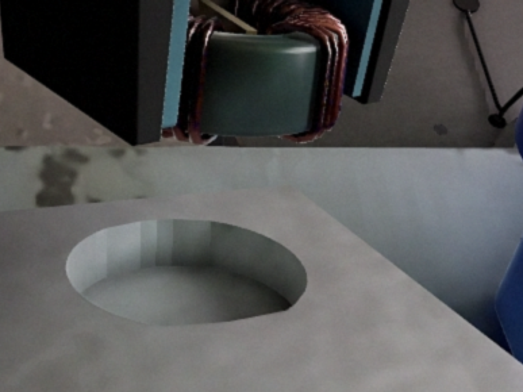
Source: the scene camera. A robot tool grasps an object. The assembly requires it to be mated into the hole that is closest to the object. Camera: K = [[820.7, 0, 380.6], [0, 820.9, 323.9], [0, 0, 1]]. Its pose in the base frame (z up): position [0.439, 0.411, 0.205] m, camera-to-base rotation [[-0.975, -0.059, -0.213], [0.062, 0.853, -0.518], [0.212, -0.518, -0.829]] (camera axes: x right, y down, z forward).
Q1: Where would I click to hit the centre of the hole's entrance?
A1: (190,267)
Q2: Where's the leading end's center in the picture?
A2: (219,116)
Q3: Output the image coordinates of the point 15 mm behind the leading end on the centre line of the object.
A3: (224,16)
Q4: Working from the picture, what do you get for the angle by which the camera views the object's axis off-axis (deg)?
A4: 73°
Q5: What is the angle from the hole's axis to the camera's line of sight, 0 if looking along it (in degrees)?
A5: 62°
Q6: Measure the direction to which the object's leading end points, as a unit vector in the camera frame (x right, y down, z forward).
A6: [-0.15, 0.86, 0.50]
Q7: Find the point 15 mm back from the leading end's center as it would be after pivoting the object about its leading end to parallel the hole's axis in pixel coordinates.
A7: (226,16)
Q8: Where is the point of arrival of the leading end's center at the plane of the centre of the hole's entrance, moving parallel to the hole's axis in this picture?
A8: (209,280)
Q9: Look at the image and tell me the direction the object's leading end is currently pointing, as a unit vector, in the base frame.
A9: [-0.01, 0.46, -0.89]
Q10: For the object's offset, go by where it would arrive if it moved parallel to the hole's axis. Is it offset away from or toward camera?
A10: Toward
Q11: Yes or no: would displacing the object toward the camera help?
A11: No
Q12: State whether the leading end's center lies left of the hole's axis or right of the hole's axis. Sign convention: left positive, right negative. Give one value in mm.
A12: -3.3
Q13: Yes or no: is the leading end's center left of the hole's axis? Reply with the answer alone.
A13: no
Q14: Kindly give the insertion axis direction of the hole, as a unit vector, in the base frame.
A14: [0.00, 0.46, -0.89]
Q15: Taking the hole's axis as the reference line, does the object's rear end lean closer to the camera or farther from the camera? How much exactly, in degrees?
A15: 0°
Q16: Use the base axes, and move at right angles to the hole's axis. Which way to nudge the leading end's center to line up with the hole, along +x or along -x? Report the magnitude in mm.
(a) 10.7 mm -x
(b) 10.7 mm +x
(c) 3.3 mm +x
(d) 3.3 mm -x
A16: c
